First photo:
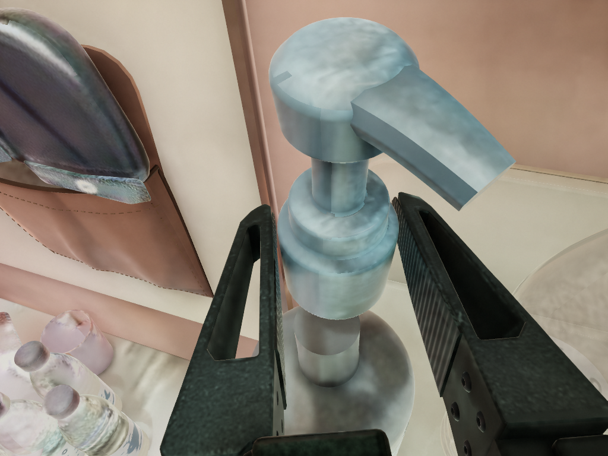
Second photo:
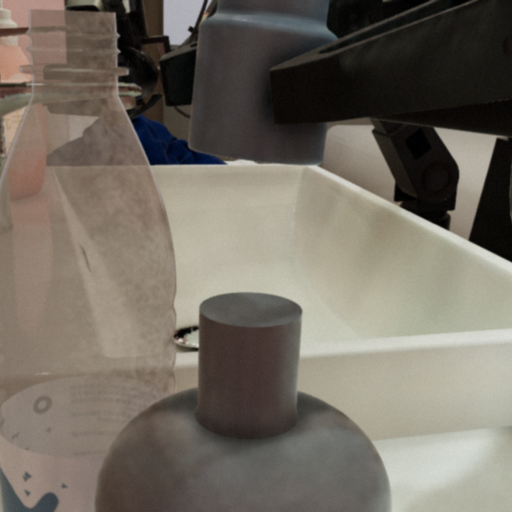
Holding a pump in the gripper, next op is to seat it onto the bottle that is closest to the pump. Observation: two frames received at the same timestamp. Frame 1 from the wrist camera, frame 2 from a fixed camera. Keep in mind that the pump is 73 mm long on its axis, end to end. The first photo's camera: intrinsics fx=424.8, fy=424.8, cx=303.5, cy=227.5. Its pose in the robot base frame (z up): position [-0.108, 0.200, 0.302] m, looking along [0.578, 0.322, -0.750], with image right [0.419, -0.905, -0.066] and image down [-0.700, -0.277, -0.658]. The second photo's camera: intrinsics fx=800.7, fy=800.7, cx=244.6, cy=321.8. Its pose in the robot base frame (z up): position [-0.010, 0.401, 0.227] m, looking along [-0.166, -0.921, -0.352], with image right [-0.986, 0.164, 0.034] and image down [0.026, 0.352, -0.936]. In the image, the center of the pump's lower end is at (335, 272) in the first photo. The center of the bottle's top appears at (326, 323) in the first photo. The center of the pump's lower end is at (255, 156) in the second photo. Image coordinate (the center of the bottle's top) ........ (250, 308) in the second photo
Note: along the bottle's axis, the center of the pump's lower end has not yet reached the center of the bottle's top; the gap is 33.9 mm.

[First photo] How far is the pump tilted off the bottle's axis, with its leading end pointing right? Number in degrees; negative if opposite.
-1
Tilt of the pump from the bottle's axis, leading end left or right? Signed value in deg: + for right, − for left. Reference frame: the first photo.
-1
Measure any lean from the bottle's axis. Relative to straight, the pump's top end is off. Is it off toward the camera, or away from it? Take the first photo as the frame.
toward
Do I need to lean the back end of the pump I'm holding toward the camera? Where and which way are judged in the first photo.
No.
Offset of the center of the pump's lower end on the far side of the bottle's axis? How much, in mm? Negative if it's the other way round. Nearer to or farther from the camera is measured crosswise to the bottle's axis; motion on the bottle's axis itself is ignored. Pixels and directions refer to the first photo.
-1.9
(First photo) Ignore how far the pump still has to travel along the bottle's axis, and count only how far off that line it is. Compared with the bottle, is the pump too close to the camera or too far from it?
Too close
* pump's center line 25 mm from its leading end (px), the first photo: (337, 223)
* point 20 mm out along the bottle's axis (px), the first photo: (325, 293)
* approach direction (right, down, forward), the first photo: [0.07, 0.66, 0.75]
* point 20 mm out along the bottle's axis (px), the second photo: (254, 222)
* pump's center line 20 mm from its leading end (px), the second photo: (266, 60)
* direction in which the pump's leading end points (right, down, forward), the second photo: [-0.12, 0.96, 0.27]
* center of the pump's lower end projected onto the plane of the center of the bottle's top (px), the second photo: (249, 302)
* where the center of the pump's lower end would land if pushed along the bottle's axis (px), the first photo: (336, 328)
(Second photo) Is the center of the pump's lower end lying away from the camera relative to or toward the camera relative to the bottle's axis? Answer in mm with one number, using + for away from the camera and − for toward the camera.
3.9
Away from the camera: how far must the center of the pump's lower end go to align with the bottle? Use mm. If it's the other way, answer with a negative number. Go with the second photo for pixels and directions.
-3.9
